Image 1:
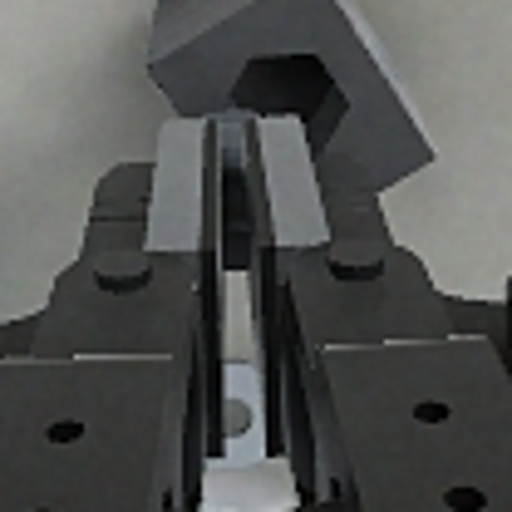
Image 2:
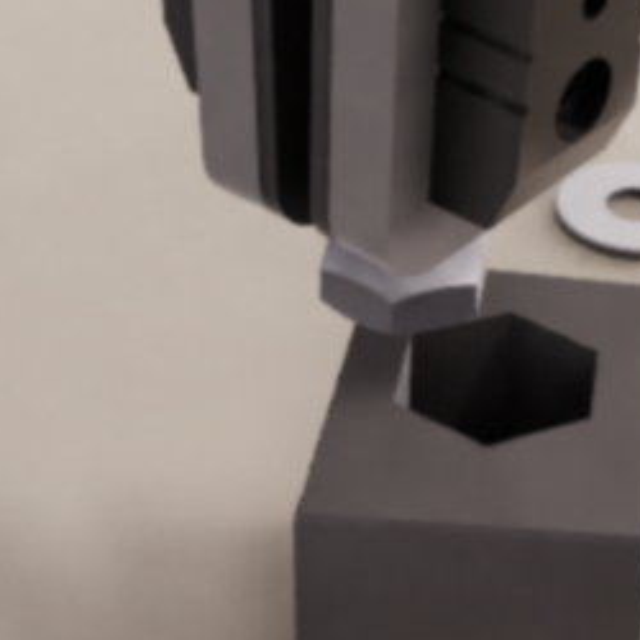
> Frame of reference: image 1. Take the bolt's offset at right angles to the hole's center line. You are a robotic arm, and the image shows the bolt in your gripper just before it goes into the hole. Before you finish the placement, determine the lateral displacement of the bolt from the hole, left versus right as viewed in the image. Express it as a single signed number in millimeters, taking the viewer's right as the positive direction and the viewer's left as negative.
-7.3 mm
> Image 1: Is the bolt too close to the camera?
No.
